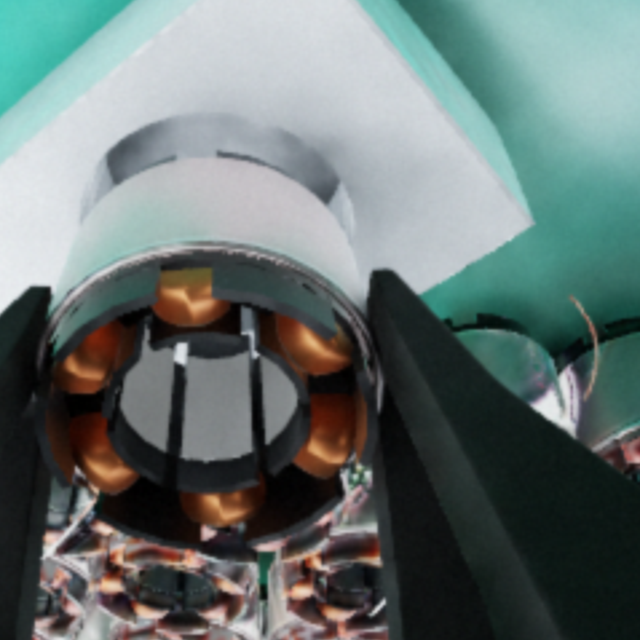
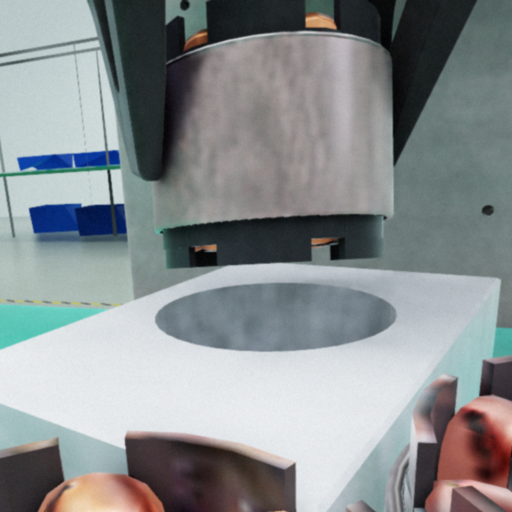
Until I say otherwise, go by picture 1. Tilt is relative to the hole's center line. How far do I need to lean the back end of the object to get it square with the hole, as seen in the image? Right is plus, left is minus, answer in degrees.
-2°
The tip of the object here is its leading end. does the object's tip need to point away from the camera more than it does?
no
